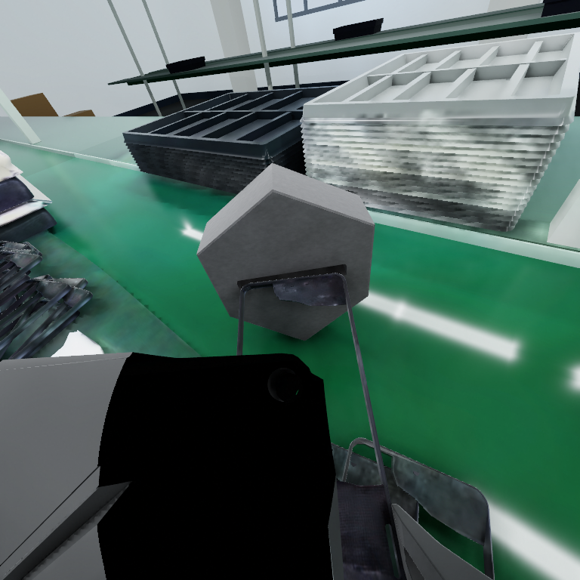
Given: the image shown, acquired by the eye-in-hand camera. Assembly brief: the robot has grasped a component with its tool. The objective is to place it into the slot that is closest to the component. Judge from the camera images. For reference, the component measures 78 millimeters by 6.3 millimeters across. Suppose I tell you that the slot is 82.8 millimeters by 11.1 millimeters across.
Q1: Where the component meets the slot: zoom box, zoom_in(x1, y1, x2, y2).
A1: zoom_in(170, 200, 400, 430)
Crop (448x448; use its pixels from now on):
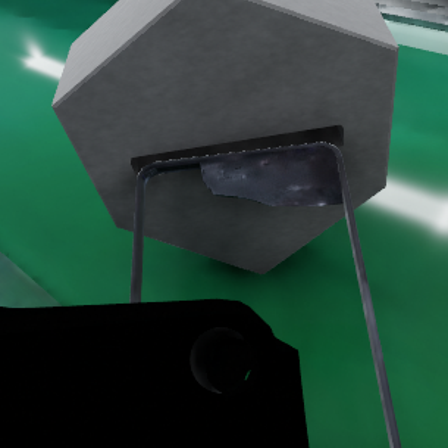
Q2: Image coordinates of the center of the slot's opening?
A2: [236, 152]
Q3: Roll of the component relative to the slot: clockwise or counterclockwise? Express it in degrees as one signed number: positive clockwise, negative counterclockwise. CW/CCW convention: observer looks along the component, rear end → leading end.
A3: 1
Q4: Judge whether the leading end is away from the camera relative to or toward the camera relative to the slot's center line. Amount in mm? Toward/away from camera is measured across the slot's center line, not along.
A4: away, 0.3 mm
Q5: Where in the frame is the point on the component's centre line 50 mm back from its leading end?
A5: [246, 280]
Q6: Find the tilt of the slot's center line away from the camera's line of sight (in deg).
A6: 43 degrees
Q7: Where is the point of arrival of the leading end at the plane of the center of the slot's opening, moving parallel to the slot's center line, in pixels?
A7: [236, 152]
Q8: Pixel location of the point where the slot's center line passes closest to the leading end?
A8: [236, 154]
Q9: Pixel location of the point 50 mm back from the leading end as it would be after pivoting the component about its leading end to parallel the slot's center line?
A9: [246, 264]
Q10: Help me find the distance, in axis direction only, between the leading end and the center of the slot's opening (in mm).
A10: 1.6 mm
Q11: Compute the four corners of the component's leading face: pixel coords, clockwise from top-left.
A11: [144, 161], [330, 139], [329, 148], [148, 170]
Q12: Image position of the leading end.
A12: [237, 155]
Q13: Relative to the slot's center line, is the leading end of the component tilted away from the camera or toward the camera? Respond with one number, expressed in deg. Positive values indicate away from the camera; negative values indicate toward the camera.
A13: -13
